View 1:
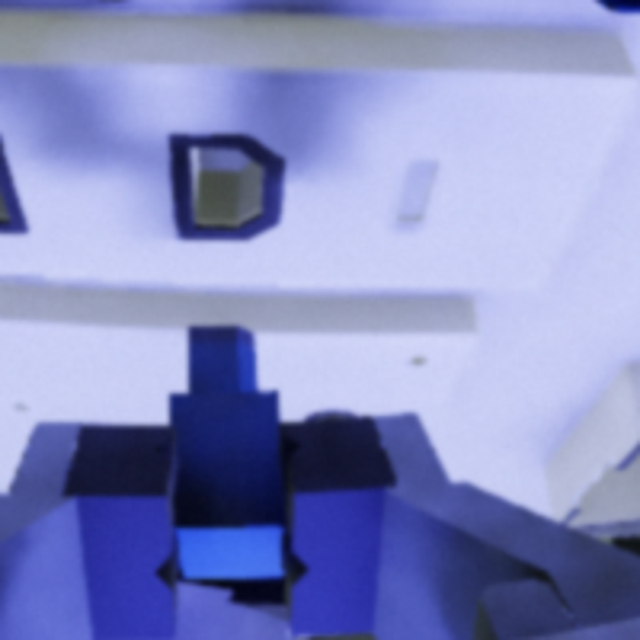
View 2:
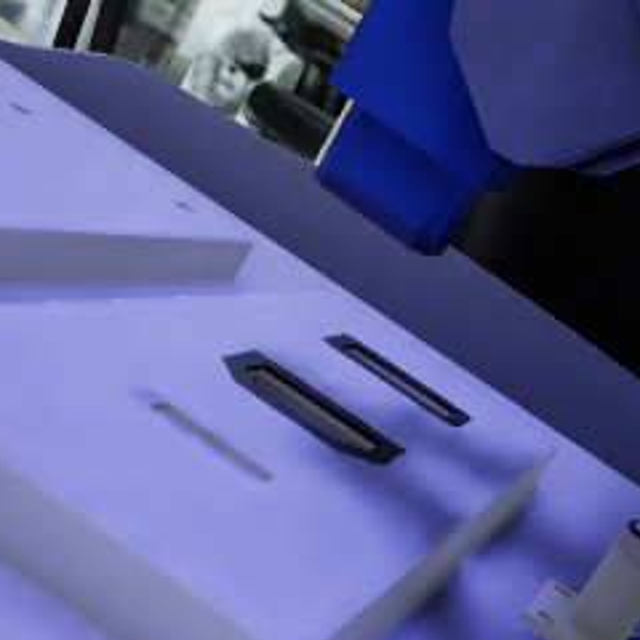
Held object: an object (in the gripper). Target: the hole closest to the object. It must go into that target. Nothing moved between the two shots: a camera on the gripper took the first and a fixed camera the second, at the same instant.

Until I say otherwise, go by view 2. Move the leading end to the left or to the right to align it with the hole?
Right

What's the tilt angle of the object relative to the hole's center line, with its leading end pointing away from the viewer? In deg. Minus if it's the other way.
5

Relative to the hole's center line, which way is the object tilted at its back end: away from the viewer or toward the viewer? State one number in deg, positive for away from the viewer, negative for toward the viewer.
-5
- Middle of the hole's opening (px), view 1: (227, 192)
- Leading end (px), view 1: (223, 358)
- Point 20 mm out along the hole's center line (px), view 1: (221, 313)
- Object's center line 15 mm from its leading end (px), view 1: (227, 464)
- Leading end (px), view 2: (375, 216)
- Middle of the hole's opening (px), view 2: (309, 407)
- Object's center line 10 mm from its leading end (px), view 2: (418, 142)
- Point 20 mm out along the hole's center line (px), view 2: (390, 268)
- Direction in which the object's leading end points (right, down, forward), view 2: [-0.54, 0.78, 0.32]
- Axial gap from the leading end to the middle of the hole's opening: 24.2 mm
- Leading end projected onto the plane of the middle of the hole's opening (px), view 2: (278, 387)
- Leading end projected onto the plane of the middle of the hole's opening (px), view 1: (230, 211)

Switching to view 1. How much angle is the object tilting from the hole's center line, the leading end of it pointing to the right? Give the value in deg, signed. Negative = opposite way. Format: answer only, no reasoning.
-4

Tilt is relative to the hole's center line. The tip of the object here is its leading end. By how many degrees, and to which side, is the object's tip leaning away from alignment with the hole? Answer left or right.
4 degrees, left
